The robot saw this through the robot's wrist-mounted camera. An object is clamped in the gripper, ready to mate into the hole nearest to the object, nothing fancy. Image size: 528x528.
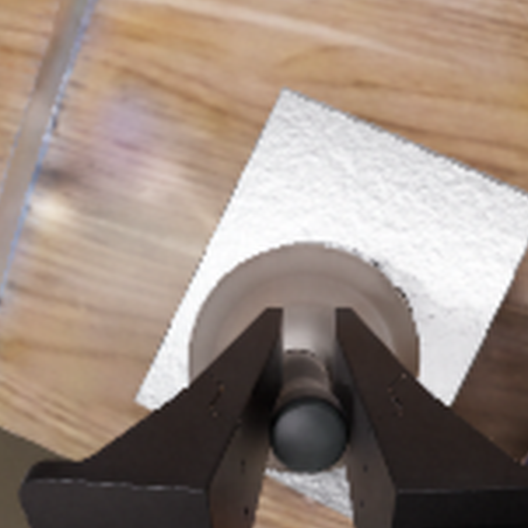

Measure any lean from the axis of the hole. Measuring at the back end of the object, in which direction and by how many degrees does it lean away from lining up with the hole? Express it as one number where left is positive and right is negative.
-12°
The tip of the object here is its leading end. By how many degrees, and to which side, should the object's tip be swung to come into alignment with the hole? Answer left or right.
12 degrees, right
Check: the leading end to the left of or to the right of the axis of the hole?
Right
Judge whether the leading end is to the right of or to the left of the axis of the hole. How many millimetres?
Right, 3 mm
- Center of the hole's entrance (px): (312, 345)
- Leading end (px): (303, 360)
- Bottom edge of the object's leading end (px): (303, 473)
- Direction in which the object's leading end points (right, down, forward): [0.08, 0.15, 0.99]
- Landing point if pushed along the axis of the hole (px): (321, 352)
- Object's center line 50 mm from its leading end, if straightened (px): (266, 375)
